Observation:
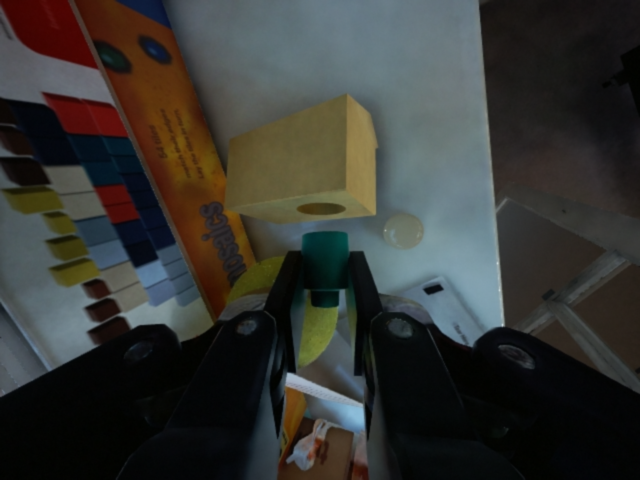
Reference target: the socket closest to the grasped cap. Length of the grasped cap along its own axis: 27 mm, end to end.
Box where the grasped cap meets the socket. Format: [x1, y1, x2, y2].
[220, 160, 400, 340]
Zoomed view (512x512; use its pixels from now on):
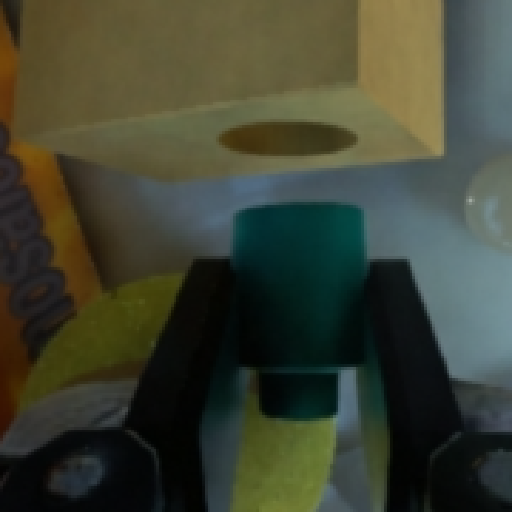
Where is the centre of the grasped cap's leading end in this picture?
[298, 210]
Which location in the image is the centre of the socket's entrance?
[286, 140]
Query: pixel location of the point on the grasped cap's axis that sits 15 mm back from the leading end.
[298, 321]
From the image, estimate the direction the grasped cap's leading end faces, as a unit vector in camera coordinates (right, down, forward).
[0.00, -0.99, 0.12]
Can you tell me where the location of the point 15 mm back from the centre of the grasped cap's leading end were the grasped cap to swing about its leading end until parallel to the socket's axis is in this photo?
[295, 321]
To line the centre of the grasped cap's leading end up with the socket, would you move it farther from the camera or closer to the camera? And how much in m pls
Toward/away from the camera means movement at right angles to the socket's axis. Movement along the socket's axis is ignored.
0.002 m farther
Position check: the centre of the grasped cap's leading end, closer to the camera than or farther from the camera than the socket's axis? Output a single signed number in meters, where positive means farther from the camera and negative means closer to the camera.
-0.002
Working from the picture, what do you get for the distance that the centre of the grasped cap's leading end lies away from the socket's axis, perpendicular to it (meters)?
0.003
